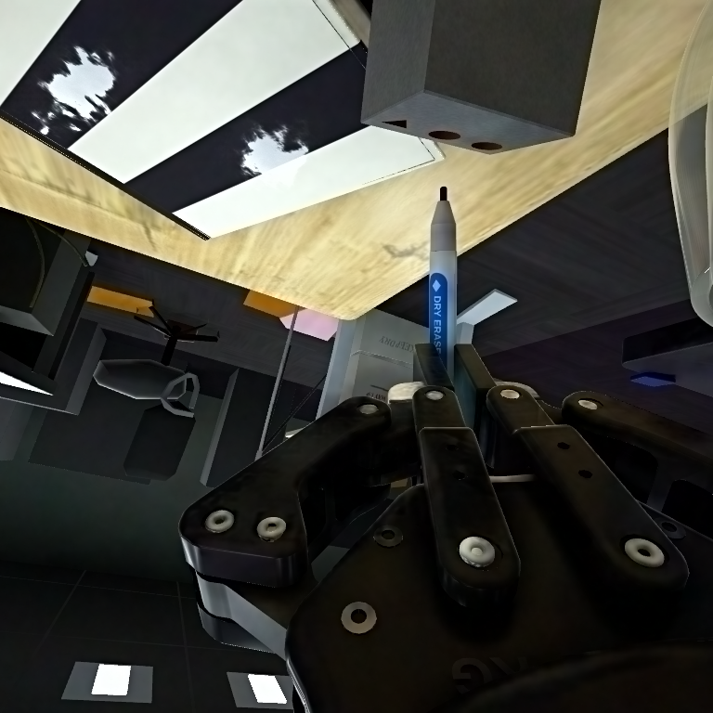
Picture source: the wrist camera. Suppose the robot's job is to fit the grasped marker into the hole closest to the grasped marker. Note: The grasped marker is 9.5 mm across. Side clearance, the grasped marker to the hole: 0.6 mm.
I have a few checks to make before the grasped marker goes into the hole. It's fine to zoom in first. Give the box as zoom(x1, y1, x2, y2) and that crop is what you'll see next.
zoom(360, 70, 590, 300)
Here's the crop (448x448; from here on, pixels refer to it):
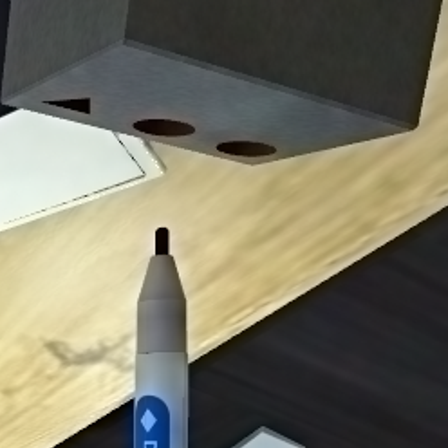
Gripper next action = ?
Tilt the grasped marker's tail end 8 deg left and 4 deg to the far side, pivoting on its leading end. Shift the grasped marker 2 mm left and 2 mm to the near side. Then slide it straight in.
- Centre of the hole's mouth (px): (163, 128)
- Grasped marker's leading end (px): (162, 227)
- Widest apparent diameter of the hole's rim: 63 px
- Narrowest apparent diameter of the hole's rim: 17 px
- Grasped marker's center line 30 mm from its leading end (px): (161, 399)
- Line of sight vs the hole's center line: 76 deg
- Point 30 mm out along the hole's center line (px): (138, 308)
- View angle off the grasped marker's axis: 77 deg
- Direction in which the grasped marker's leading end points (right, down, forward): [-0.02, -0.99, -0.12]
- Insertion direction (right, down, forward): [0.11, -0.97, -0.21]
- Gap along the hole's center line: 16 mm
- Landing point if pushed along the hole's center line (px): (175, 132)
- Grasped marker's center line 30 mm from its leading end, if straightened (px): (137, 398)
